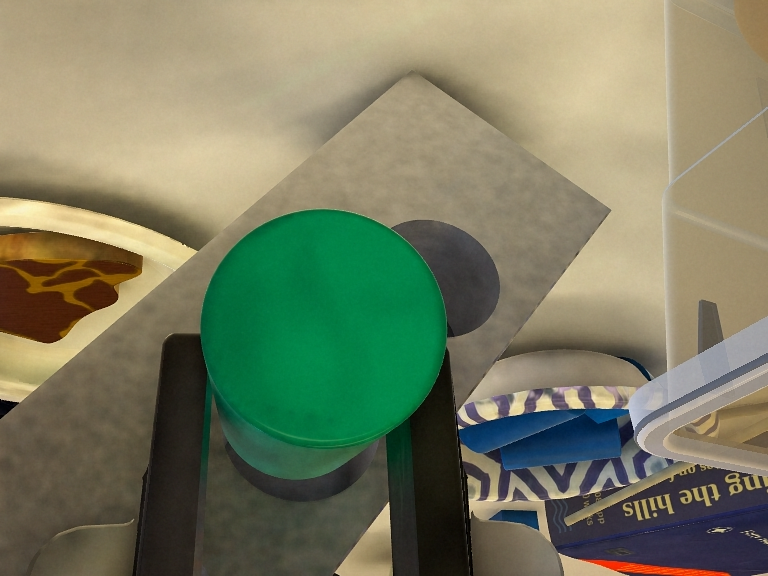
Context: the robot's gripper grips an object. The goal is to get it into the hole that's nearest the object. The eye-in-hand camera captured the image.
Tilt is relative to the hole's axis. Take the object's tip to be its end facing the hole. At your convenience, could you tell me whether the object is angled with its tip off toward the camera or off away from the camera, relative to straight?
Away
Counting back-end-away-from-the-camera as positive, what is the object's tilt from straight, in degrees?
-15 degrees
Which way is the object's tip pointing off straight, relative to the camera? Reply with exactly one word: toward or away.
away
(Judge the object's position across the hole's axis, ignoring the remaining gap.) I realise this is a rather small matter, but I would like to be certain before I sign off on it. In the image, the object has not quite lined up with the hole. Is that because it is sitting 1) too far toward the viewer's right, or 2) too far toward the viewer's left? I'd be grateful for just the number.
2
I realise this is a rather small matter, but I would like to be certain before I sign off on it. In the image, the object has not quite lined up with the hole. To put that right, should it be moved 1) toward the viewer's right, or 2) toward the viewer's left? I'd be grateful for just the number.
1
